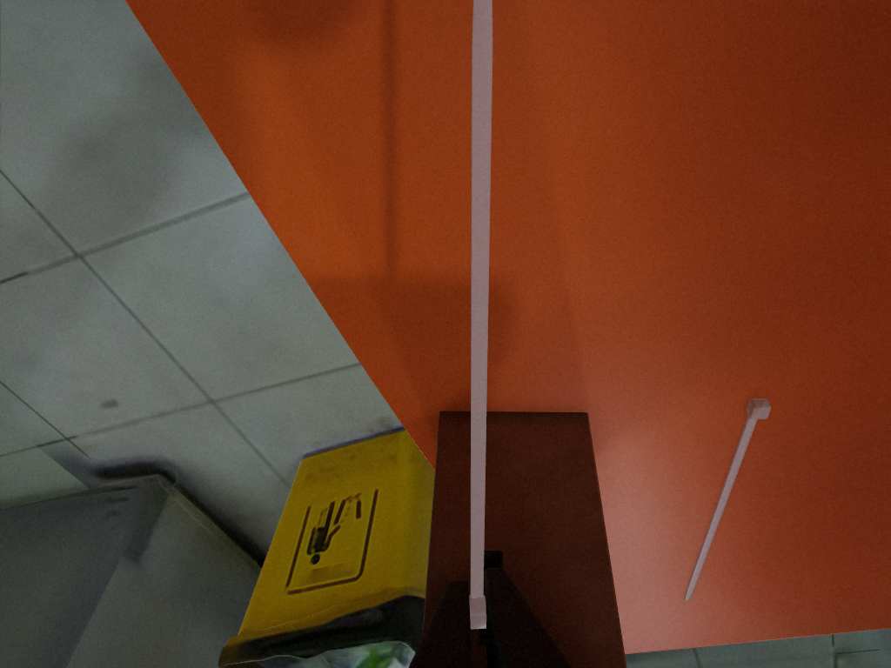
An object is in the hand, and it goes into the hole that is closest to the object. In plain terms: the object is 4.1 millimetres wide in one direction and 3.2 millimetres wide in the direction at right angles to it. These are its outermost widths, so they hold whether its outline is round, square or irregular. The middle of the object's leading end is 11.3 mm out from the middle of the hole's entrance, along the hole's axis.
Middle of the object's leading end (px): [477, 622]
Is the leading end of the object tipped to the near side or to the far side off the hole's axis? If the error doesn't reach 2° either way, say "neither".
Near side
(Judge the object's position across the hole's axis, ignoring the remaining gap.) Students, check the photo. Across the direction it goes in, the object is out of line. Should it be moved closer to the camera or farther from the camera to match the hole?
Farther
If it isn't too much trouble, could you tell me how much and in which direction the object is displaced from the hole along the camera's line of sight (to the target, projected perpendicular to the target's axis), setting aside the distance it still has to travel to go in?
3 mm toward the camera
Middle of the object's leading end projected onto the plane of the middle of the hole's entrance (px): [477, 651]
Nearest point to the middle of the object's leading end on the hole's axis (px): [490, 605]
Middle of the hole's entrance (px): [490, 634]
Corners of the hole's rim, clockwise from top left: [476, 622], [503, 623], [504, 646], [476, 645]
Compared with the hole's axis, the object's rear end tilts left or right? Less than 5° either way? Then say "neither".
neither
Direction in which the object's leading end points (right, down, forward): [0.02, 0.87, 0.49]
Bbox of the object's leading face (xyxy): [464, 614, 490, 631]
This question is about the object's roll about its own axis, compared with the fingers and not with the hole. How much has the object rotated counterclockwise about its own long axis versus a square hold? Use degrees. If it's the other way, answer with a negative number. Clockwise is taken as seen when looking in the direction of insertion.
2
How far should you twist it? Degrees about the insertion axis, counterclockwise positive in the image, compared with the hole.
-5
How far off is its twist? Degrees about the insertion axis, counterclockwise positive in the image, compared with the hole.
+5
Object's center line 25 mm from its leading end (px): [478, 513]
